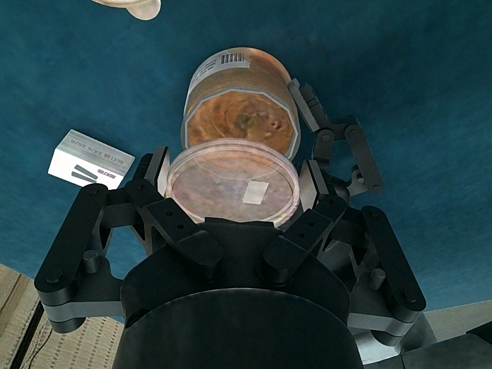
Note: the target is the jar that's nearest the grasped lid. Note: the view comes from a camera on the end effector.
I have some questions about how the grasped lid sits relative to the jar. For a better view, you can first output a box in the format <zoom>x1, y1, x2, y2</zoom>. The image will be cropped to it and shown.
<zoom>90, 60, 350, 320</zoom>
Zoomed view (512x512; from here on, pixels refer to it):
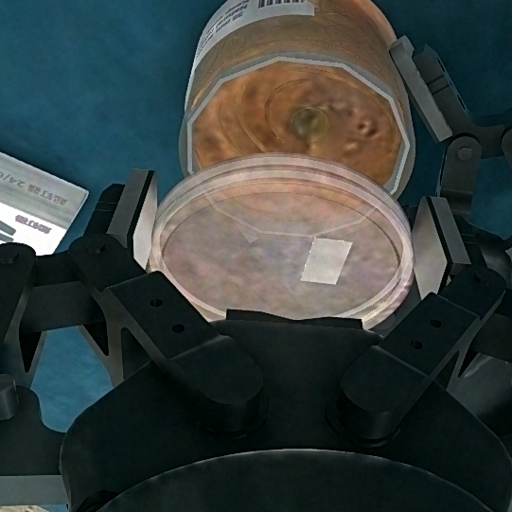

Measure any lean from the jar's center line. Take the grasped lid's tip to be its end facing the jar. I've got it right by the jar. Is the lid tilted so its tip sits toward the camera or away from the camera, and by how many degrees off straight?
Tip toward the camera, 4°

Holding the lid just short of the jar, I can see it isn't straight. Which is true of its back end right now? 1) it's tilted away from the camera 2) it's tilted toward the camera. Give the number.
1

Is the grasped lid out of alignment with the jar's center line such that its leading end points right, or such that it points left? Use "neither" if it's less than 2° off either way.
neither
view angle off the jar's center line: 37°
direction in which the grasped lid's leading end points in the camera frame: [0.00, -0.76, 0.66]
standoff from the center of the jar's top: 31 mm
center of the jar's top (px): (297, 158)
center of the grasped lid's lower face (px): (282, 251)

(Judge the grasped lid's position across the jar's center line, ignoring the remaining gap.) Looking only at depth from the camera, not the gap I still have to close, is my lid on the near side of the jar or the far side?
It's on the far side.

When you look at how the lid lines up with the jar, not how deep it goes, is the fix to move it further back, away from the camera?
No
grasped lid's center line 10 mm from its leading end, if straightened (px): (281, 273)
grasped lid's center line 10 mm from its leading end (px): (281, 274)
